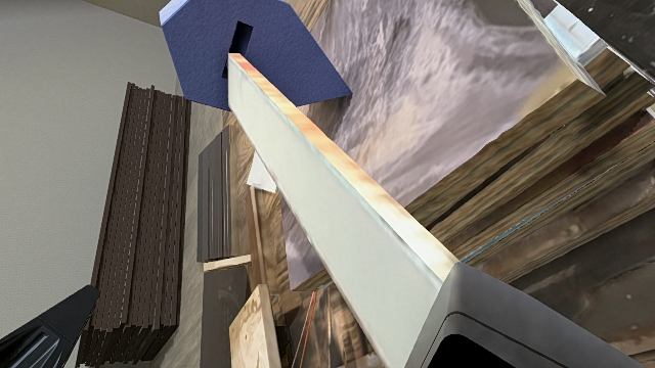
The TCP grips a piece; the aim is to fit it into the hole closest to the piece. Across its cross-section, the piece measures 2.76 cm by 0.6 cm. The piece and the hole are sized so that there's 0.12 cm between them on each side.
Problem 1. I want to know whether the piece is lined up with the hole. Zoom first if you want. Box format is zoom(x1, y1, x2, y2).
zoom(150, 0, 340, 190)
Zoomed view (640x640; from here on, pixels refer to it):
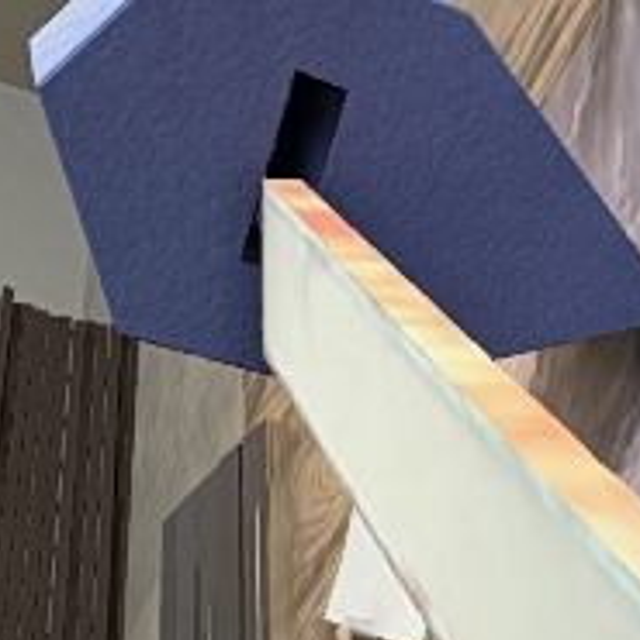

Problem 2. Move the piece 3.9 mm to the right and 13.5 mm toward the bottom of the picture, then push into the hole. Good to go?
No. That move goes the wrong way. Turn the piece 16° clockwise, as seen from its tail end. Move the piece 3.9 mm to the right and 13.5 mm toward the top of the picture. Then push it straight in.
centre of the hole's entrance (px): (293, 177)
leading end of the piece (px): (281, 269)
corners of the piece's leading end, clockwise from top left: (261, 178), (301, 180), (299, 354), (262, 354)
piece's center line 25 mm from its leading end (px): (315, 313)
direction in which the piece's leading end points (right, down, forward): [-0.40, -0.48, 0.78]
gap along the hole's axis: 1.6 mm
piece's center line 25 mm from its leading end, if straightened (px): (312, 317)
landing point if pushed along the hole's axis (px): (279, 266)
